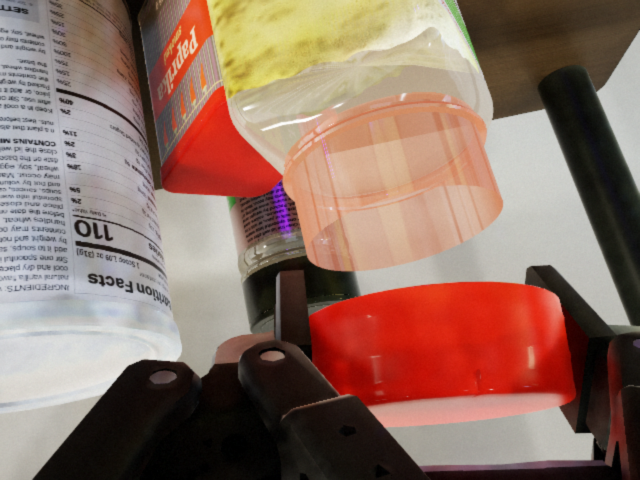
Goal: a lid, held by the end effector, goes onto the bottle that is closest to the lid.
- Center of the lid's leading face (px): [427, 318]
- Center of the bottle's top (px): [385, 166]
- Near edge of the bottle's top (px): [371, 116]
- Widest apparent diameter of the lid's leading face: 259 px
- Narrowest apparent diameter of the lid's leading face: 59 px
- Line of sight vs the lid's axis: 77°
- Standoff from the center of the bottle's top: 42 mm
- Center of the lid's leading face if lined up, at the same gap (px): [431, 326]
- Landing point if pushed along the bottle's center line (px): [380, 152]
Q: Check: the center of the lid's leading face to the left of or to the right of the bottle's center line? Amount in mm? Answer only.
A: 0 mm
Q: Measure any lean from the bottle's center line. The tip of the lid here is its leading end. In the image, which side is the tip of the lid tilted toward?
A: Right
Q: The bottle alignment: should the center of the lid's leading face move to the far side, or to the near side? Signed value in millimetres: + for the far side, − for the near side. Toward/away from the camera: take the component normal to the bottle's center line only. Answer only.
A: 9
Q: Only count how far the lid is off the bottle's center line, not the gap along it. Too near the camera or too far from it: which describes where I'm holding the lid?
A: Too near the camera.
